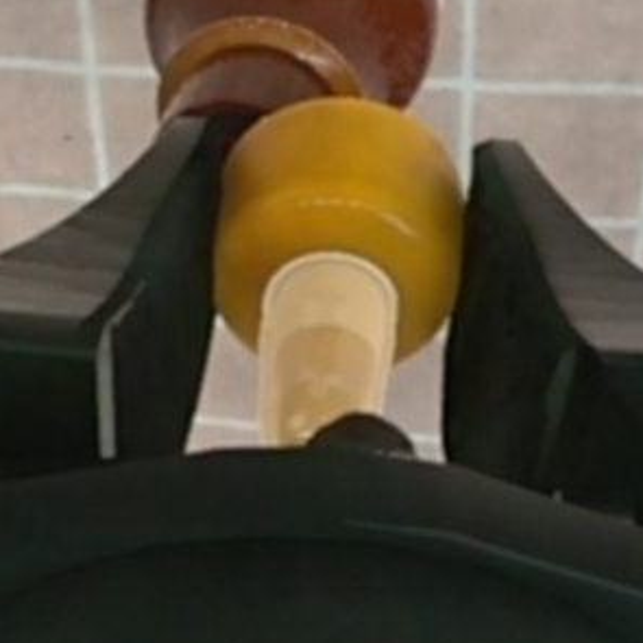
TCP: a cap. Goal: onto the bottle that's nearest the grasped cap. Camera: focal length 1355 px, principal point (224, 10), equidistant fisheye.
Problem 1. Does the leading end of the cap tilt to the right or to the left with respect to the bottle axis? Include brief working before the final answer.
Leading end at (340, 203)
30 mm back along its center line: (331, 351)
If it were straight, that would be at (307, 347)
The difference has a component of 23.6 px to the right
At about 8.88 px/mm, that's 23.6 / 8.88 = 2.7 mm
Its back end leans asin(2.7 / 30) = 5° that way, so its leading end points to the left
Final answer: Left
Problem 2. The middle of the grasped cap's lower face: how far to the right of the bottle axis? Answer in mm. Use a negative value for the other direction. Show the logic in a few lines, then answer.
Leading end at (340, 203), bottle at (234, 180)
Gap along the axis ≈ 5.4 mm
Pushed straight on, it lands at (345, 181)
Its miss has a component of 107.6 px to the right
Scale that way ≈ 7.41 px/mm
Offset = 107.6 / 7.41 = 14.5 mm
Final answer: +14.5
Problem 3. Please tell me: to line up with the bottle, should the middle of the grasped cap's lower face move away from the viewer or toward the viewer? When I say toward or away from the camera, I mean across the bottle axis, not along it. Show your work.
Leading end at (340, 203), bottle at (234, 180)
Gap along the axis ≈ 5.4 mm
Pushed straight on, it lands at (345, 181)
Its miss has a component of 29.8 px toward the viewer
Scale that way ≈ 6.17 px/mm
Offset = 29.8 / 6.17 = 4.8 mm
Final answer: Away
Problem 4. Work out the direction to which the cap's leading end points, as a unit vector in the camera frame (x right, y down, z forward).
[0.11, -0.44, 0.89]
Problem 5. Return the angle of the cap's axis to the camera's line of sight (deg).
34
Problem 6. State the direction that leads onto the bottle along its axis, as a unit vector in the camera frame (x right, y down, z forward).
[0.19, -0.42, 0.88]
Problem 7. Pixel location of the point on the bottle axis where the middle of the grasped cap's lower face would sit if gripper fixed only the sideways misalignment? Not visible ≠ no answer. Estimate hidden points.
(226, 201)
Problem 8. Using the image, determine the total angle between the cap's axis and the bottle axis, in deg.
5
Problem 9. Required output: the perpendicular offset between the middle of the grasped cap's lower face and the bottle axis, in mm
15.3
